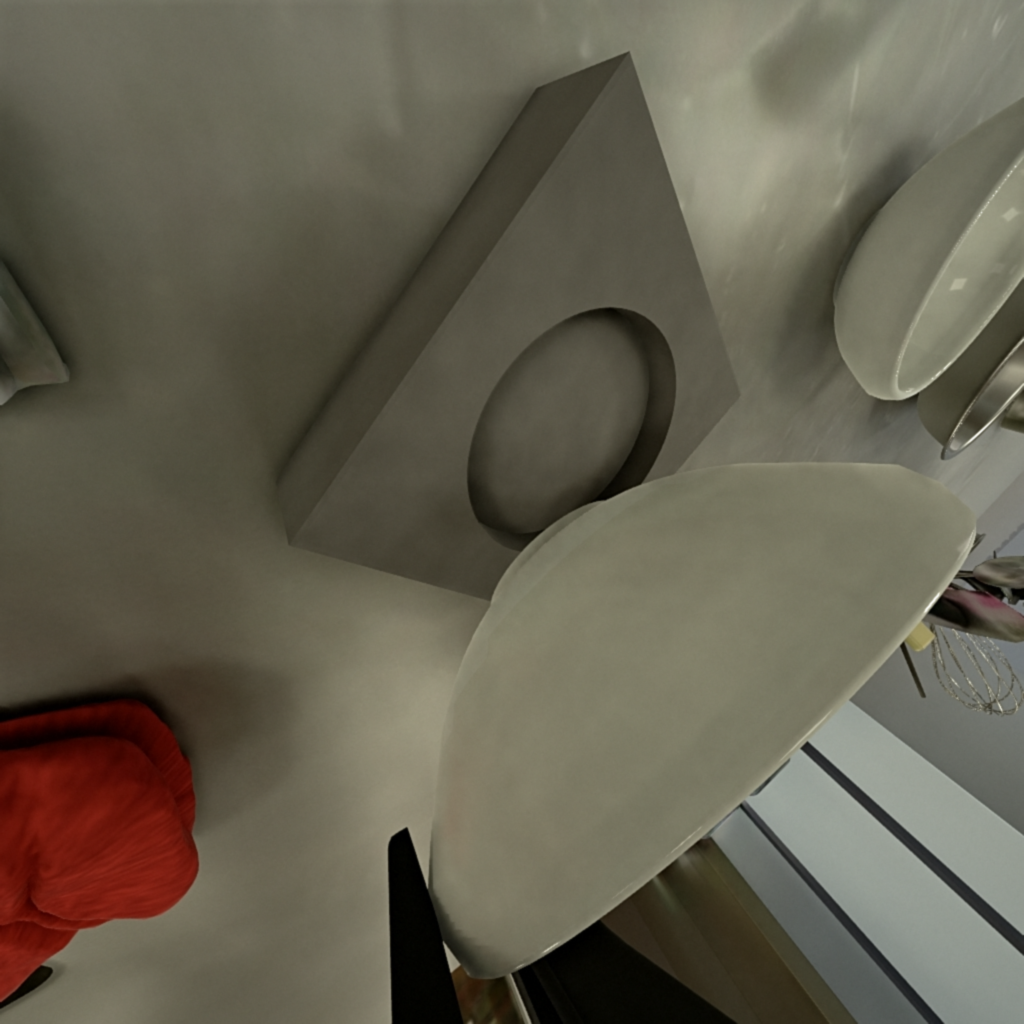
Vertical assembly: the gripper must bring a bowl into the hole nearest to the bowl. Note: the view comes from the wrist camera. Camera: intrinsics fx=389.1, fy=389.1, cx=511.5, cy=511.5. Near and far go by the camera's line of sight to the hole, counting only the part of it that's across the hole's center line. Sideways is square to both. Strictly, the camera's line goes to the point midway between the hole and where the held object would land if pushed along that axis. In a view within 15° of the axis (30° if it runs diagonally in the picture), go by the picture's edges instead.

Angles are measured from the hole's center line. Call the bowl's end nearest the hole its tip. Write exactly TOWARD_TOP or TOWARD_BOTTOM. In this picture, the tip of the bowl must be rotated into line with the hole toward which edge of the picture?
TOWARD_BOTTOM

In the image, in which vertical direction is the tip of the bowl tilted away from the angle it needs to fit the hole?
Up

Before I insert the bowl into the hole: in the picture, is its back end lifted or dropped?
Dropped

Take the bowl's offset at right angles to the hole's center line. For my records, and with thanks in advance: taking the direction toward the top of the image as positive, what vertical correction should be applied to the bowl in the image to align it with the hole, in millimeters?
+31.6 mm

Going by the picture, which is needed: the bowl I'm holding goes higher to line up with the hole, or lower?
higher

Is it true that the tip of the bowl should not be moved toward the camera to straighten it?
Yes

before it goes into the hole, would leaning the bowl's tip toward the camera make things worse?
yes

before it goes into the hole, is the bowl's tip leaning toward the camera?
yes

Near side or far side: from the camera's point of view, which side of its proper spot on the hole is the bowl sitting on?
Near side

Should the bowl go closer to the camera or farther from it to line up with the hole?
Farther
